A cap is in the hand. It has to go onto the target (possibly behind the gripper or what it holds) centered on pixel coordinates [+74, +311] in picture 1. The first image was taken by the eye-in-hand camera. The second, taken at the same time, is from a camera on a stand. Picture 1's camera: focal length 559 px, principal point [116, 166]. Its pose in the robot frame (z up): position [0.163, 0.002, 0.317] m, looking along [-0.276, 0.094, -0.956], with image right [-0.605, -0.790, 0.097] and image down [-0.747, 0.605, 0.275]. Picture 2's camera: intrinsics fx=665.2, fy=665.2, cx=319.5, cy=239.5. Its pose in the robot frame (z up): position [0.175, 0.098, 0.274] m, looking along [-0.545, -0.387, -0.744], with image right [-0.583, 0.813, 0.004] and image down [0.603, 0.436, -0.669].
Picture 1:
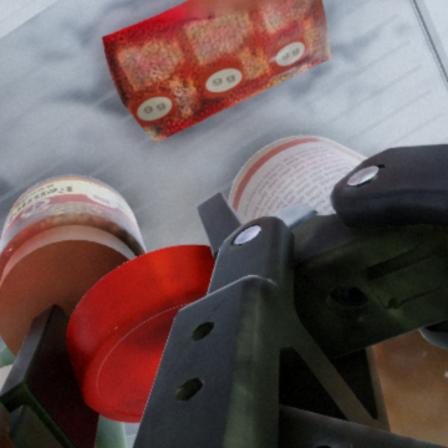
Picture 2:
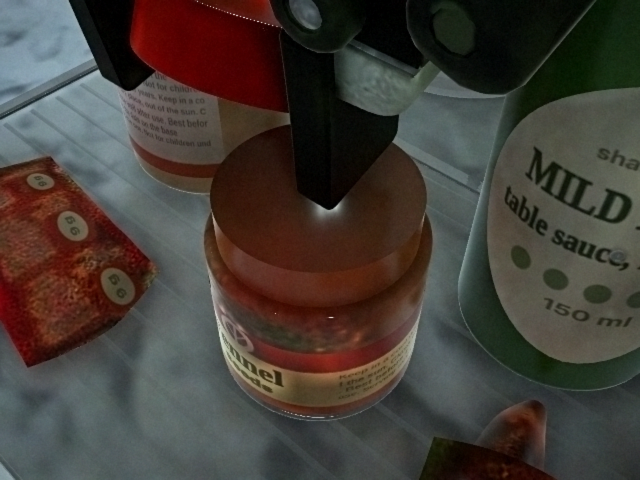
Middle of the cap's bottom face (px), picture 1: [159, 316]
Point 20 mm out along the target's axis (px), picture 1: [76, 358]
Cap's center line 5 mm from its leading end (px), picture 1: [167, 333]
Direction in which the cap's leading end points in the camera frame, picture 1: [-0.30, -0.56, 0.77]
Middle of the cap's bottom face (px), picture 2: [254, 65]
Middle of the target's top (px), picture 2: [318, 188]
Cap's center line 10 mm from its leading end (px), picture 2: [266, 10]
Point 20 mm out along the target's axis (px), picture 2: [318, 98]
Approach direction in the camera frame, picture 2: [0.00, 0.67, 0.74]
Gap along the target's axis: 15 mm
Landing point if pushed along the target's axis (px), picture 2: [259, 130]
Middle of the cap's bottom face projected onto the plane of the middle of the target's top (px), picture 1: [149, 285]
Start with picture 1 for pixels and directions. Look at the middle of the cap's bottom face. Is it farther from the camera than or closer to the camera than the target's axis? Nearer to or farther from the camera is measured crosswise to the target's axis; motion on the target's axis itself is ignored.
Closer
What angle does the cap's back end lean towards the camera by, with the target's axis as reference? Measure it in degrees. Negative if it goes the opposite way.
-21
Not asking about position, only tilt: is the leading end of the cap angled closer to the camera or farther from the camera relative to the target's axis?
Closer
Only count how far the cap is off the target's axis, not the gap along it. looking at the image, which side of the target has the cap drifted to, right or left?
right
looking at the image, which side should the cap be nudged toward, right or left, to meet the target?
left
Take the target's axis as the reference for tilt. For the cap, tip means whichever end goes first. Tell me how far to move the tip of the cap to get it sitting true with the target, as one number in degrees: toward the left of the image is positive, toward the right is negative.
-9°
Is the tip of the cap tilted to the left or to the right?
The tip is tilted to the left.
